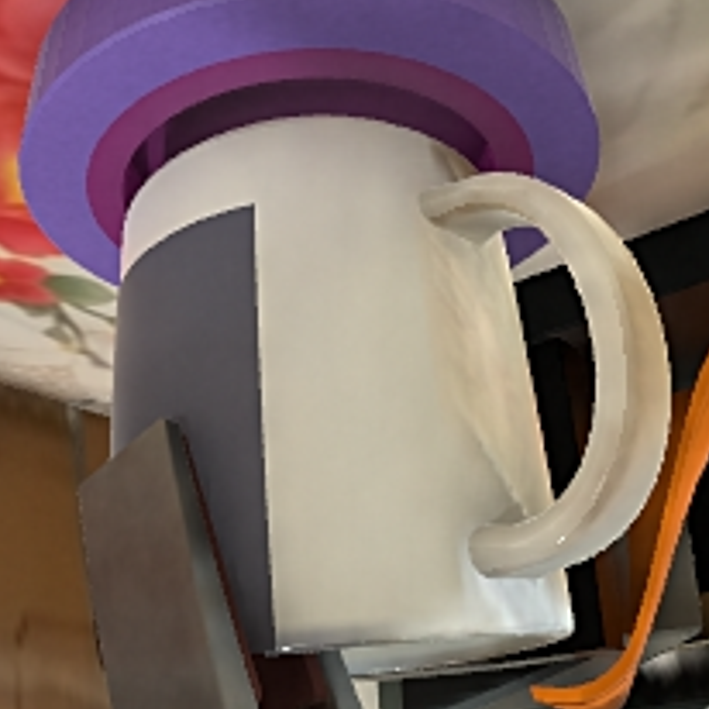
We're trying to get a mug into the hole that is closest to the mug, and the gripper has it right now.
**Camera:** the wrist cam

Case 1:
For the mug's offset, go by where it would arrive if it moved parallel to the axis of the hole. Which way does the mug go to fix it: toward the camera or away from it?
Toward the camera, 3.8 mm.

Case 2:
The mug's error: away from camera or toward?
Away from the camera.

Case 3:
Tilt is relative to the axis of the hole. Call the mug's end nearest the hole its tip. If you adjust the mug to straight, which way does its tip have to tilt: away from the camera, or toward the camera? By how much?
Toward the camera, 2.2 degrees
